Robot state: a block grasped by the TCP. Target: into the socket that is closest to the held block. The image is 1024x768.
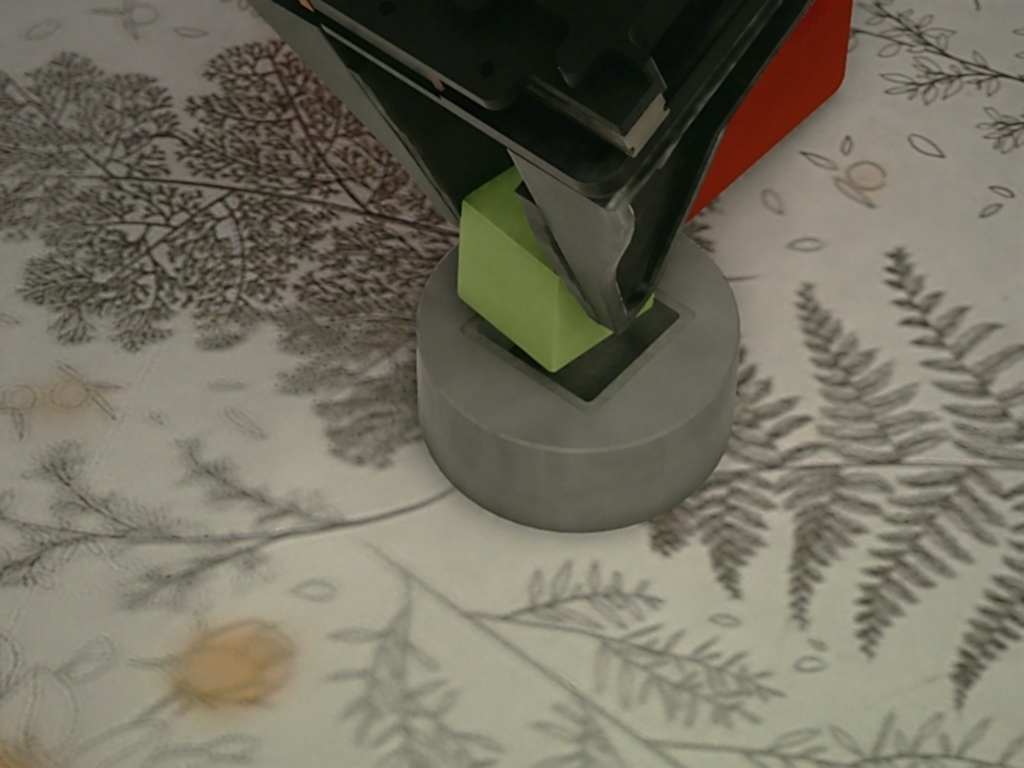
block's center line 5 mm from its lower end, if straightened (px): [555, 283]
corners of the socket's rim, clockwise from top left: [473, 329], [568, 243], [682, 315], [588, 404]
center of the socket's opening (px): [578, 322]

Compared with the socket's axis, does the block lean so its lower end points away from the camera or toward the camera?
toward

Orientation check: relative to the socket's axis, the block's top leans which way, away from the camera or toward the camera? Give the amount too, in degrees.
away, 3 degrees
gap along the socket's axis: 2 mm
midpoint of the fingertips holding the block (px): [582, 214]
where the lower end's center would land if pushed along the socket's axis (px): [554, 307]

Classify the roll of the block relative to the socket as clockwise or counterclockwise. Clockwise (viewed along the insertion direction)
clockwise

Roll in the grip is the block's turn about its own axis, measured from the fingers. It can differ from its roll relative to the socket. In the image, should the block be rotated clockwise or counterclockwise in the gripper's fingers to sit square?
counterclockwise

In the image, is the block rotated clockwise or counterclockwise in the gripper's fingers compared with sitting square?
clockwise
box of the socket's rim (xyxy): [473, 243, 682, 404]

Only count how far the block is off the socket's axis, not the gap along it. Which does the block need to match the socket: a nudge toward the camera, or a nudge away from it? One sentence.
It needs a nudge toward the camera.

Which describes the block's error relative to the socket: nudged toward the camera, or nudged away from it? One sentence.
It's nudged away from the camera.

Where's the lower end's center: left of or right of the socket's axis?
left
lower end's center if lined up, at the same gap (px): [578, 316]
